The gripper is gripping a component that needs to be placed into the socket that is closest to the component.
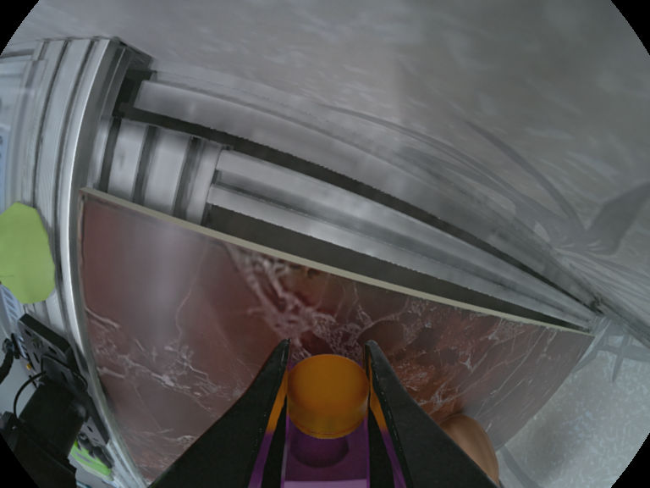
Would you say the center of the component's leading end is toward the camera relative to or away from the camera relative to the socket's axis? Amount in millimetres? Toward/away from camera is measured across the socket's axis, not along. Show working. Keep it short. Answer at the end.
Leading end at (327, 407), socket at (319, 440)
Gap along the axis ≈ 38.4 mm
Pushed straight in, it lands at (326, 446)
Its miss has a component of 5.8 px toward the camera
Scale that way ≈ 1.63 px/mm
Offset = 5.8 / 1.63 = 3.6 mm
So: 3.6 mm toward

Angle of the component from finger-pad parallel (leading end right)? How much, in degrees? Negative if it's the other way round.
-1

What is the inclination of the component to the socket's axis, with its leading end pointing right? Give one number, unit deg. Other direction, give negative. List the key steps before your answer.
Leading end at (327, 407)
10 mm back along its center line: (327, 392)
If it were straight, that would be at (327, 392)
The difference has a component of 0.1 px right
At about 2.72 px/mm, that's 0.1 / 2.72 = 0.0 mm
Its back end leans asin(0.0 / 10) = 0° that way
So: 0
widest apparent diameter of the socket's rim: 63 px
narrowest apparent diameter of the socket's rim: 51 px
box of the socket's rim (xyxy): [287, 416, 350, 467]
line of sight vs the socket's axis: 27°
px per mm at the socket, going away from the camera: 1.6
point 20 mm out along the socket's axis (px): (318, 422)
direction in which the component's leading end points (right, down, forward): [-0.01, 0.95, 0.31]
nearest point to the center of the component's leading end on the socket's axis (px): (318, 400)
